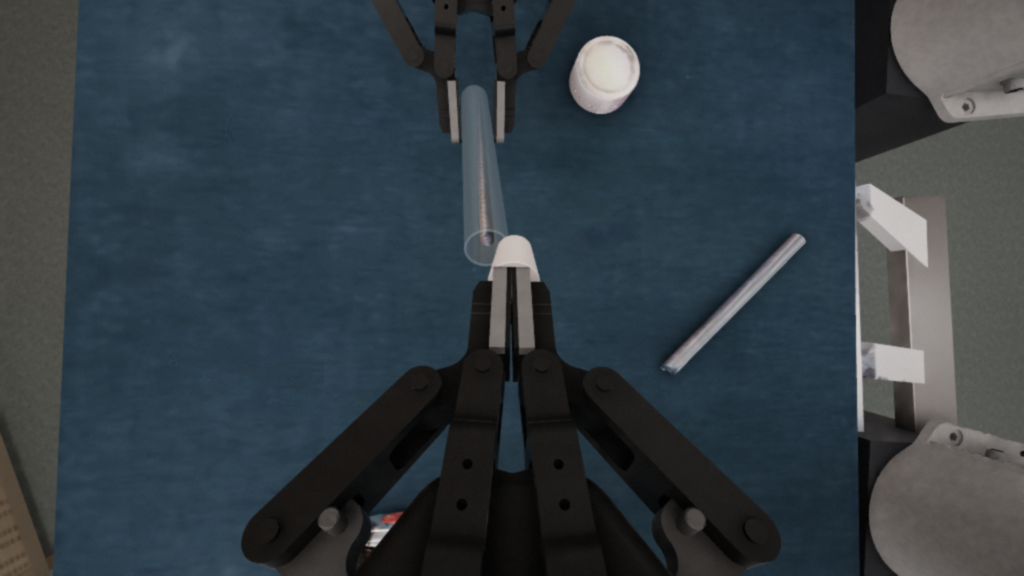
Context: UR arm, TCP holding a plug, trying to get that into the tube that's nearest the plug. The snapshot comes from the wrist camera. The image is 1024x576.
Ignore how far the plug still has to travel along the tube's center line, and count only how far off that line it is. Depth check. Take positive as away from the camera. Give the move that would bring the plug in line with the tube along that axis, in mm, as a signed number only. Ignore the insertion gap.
+2.0
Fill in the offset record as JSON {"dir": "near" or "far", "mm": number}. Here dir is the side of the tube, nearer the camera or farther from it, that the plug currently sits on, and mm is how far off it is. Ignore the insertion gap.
{"dir": "near", "mm": 2.0}
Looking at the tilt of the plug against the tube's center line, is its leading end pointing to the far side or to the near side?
Far side
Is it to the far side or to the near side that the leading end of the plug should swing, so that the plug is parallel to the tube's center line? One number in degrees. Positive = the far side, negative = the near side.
-6
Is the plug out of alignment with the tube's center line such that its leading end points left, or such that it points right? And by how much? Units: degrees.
Right, 6°
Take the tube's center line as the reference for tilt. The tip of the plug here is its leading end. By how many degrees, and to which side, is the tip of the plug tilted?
6° to the right
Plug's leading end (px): [514, 249]
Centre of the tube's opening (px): [487, 249]
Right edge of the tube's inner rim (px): [507, 246]
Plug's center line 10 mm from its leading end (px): [514, 261]
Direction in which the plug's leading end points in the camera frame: [0.01, -0.61, 0.79]
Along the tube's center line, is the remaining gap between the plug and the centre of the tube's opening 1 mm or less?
No
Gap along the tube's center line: 5.4 mm
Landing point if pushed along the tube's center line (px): [513, 241]
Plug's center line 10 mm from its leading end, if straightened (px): [516, 263]
